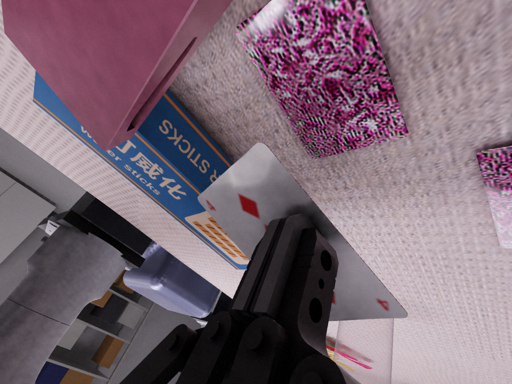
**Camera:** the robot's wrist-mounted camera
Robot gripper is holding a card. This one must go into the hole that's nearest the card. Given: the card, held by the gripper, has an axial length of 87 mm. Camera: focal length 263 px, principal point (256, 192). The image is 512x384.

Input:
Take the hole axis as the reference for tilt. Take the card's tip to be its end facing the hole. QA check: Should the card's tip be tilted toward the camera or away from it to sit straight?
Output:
The tip should be tilted 7° toward the camera.

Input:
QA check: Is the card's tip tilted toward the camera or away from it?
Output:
The tip is tilted 7° away from the camera.

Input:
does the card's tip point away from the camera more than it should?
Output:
yes

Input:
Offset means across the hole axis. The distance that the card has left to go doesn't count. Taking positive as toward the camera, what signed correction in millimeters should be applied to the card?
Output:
+7 mm

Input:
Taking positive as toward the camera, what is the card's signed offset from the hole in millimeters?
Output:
-7 mm

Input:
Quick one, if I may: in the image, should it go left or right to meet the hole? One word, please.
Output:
left

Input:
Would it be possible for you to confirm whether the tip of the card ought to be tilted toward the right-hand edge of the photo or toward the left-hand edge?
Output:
It ought to be tilted toward the right-hand edge.

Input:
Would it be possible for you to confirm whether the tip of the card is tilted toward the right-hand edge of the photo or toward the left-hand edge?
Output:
It is tilted toward the left-hand edge.

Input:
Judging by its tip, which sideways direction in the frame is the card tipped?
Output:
Left
